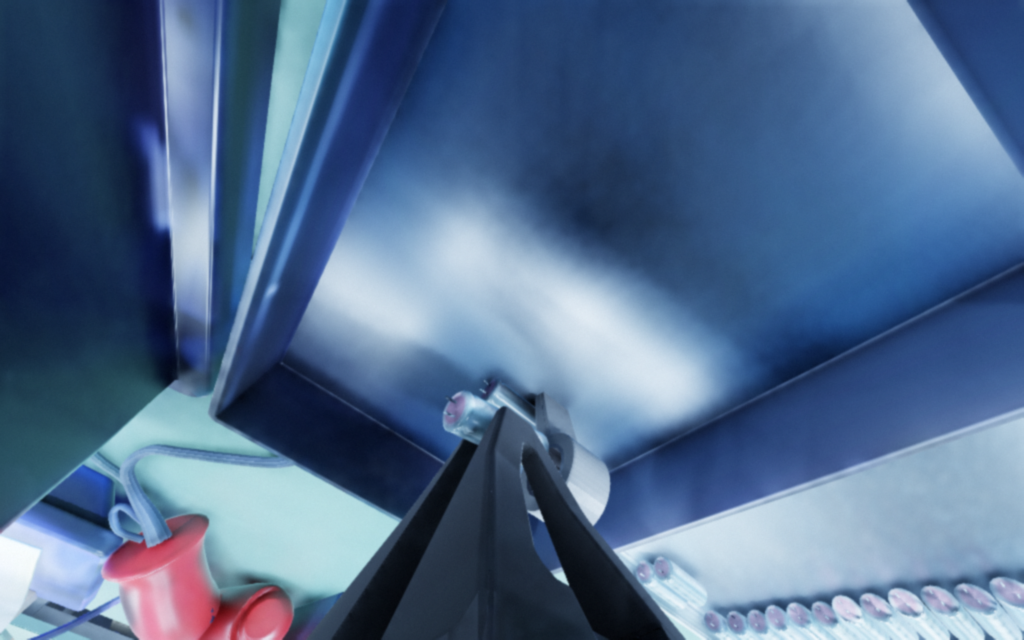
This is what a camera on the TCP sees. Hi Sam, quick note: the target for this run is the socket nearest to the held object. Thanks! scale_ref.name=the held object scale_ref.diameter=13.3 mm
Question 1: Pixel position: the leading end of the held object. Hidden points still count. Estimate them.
[535, 451]
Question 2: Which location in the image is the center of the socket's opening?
[544, 469]
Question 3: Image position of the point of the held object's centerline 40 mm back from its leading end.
[456, 410]
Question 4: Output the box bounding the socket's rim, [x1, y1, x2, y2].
[529, 447, 561, 492]
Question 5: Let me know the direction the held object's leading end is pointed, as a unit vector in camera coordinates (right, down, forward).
[0.66, 0.53, 0.53]
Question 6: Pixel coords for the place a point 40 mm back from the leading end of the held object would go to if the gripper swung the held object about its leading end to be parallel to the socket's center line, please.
[451, 391]
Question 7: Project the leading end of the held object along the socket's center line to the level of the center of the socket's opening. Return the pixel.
[541, 454]
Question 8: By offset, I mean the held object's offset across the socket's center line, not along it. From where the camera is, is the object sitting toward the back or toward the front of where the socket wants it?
back
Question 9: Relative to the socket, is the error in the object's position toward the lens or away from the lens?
Away from the lens
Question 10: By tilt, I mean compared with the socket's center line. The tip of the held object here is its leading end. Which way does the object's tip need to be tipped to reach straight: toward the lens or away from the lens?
Toward the lens, by 18°.
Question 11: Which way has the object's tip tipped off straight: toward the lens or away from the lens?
Away from the lens, by 18°.
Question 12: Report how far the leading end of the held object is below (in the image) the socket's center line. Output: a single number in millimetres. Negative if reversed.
-3.4
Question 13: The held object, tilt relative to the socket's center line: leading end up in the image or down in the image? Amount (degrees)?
Up, 6 degrees
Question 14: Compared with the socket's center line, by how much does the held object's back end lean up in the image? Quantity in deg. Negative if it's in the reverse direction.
-6
